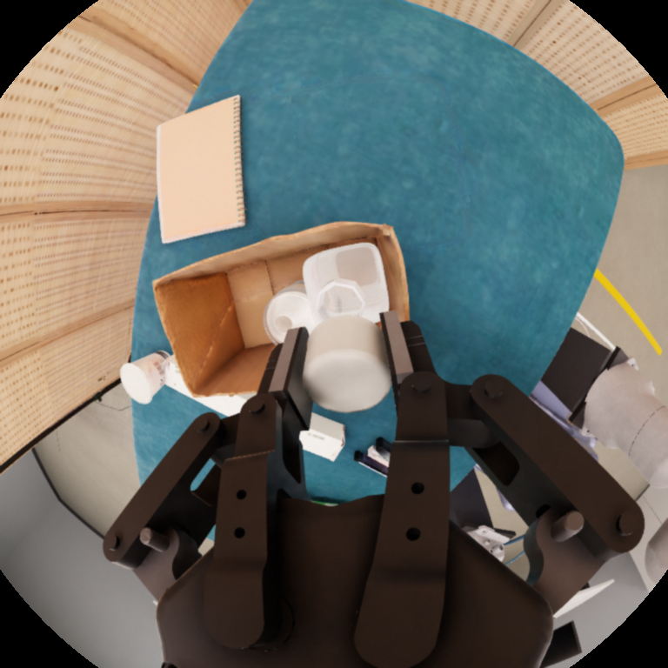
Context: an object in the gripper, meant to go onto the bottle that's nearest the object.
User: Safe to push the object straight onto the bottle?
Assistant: Not yet. Tilt the object's tail end 9 degrees left and 16 degrees to the near side, pivoting on its leading end. Move the object 9.0 mm left and 5.8 mm to the near side. Then slide it straight on.
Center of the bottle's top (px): (339, 307)
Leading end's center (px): (347, 348)
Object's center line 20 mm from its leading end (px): (346, 385)
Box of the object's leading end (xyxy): [307, 314, 387, 376]
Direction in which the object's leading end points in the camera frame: [0.04, -0.60, 0.80]
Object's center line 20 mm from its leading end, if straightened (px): (342, 370)
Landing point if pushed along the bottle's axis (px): (352, 323)
